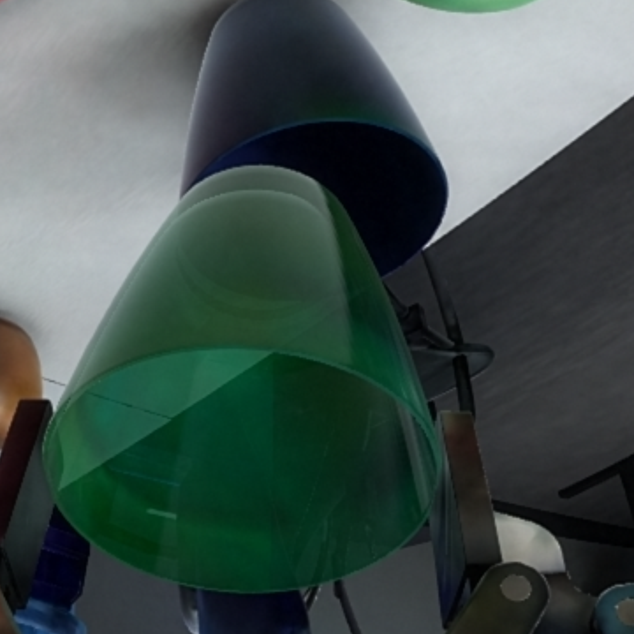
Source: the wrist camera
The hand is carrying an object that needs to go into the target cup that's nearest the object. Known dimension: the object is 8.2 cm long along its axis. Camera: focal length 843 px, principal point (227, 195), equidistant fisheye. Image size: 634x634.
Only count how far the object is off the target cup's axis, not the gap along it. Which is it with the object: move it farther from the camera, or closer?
Move it farther from the camera, 7 mm.
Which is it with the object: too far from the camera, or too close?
Too close to the camera, 7 mm.
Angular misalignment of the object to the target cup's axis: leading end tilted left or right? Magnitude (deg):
Right, 5 deg
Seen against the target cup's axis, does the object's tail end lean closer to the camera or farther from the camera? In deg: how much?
Closer, 17 deg
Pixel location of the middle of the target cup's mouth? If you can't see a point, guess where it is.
(315, 218)
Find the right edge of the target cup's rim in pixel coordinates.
(445, 197)
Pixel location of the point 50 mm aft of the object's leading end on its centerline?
(254, 377)
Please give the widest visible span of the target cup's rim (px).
264 px
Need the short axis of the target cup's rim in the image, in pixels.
170 px
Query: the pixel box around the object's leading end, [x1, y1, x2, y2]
[165, 163, 354, 317]
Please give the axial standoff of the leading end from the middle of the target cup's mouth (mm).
12 mm
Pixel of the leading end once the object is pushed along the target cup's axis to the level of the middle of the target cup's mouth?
(255, 211)
